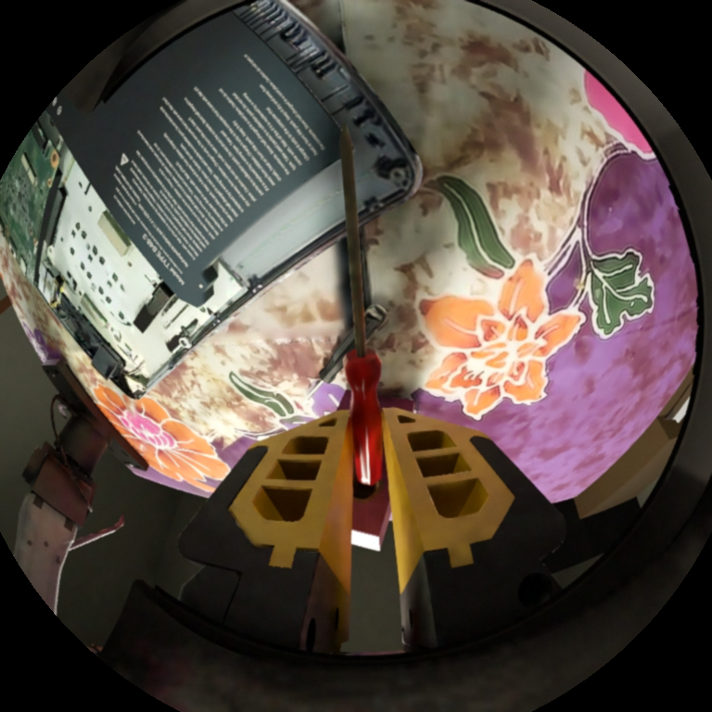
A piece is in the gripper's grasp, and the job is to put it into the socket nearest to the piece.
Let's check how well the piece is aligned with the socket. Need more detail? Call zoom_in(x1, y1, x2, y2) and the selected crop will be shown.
zoom_in(320, 430, 430, 540)
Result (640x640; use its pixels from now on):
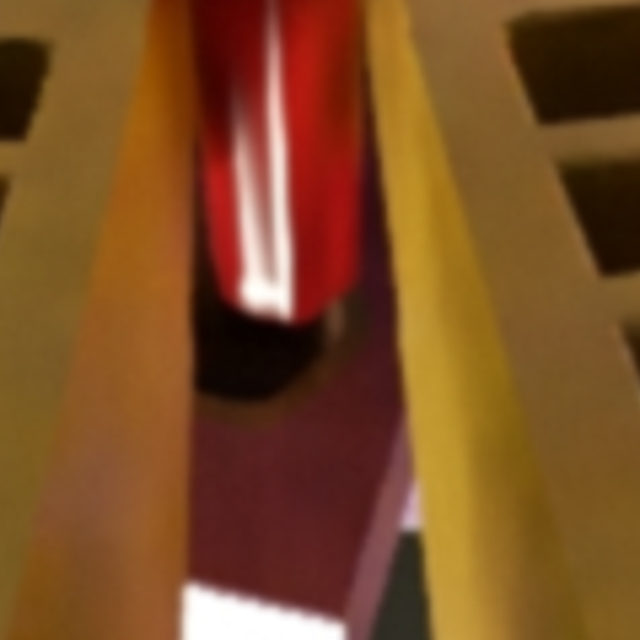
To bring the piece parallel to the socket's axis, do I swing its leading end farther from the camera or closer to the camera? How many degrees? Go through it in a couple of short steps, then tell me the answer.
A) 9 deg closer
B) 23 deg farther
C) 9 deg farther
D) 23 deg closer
Leading end at (288, 283)
20 mm back along its center line: (276, 100)
If it were straight, that would be at (272, 141)
The difference has a component of 42.9 px farther from the camera
At about 13.66 px/mm, that's 42.9 / 13.66 = 3.1 mm
Its rear end leans asin(3.1 / 20) = 9° that way, so its leading end points closer to the camera
Answer: C
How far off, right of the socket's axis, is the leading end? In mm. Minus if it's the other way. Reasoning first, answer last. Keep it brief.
Leading end at (288, 283), socket at (237, 305)
Gap along the axis ≈ 8.3 mm
Pushed straight in, it lands at (293, 329)
Its miss has a component of 51.9 px right
Scale that way ≈ 13.25 px/mm
Offset = 51.9 / 13.25 = 3.9 mm
Answer: 3.9
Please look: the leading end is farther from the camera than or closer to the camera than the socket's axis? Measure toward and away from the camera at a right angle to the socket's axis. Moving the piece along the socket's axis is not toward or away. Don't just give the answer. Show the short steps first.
Leading end at (288, 283), socket at (237, 305)
Gap along the axis ≈ 8.3 mm
Pushed straight in, it lands at (293, 329)
Its miss has a component of 32.4 px closer to the camera
Scale that way ≈ 11.68 px/mm
Offset = 32.4 / 11.68 = 2.8 mm
Answer: closer
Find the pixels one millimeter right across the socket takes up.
13.2
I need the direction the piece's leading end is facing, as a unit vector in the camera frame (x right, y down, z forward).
[0.07, 0.87, 0.49]
